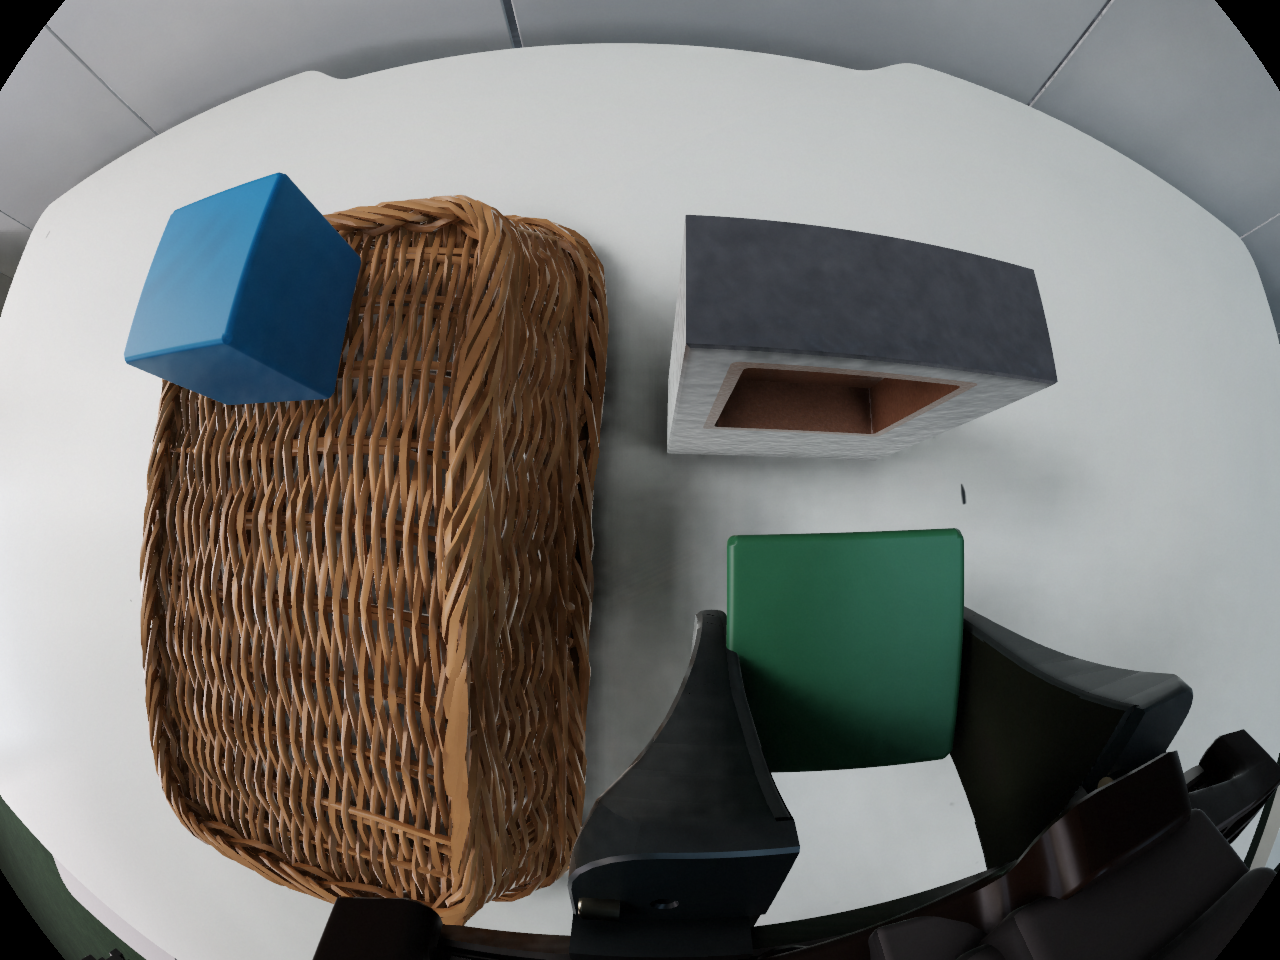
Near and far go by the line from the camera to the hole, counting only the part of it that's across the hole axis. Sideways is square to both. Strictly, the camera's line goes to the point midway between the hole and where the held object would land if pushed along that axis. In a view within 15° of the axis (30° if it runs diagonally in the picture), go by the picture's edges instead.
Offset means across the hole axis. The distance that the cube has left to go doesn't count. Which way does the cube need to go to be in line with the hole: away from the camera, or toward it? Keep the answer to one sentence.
It needs to go away from the camera.

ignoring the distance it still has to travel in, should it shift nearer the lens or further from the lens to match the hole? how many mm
further from the lens, 5.2 mm

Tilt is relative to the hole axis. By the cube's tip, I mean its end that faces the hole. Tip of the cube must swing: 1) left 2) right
2

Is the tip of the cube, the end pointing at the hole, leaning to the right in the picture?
No

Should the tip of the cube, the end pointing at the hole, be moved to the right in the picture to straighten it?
Yes
